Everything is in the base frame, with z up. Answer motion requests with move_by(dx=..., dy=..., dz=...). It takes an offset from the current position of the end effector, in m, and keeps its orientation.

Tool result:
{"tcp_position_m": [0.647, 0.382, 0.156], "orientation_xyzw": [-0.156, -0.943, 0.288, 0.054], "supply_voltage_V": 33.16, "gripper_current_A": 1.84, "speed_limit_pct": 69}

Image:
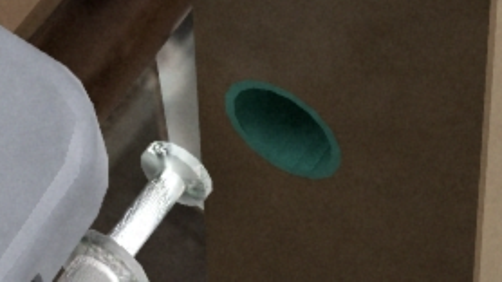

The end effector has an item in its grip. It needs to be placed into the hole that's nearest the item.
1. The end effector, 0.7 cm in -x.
move_by(dx=-0.007, dy=0.000, dz=0.000)

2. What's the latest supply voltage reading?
33.16 V
